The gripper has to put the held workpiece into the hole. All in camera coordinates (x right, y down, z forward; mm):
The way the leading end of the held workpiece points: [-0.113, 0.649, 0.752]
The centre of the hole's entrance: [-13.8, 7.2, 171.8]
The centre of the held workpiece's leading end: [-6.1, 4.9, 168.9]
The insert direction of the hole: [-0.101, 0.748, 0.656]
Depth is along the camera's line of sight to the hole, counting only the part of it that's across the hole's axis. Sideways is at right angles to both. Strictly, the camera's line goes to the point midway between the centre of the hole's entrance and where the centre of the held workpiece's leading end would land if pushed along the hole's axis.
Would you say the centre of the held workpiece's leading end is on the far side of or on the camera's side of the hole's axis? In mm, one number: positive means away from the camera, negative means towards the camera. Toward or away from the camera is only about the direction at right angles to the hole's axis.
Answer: -0.5
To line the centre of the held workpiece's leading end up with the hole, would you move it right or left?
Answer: left
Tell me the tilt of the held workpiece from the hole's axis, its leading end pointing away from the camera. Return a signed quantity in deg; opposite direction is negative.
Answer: 8
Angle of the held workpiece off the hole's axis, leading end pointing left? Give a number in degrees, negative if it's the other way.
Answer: 1
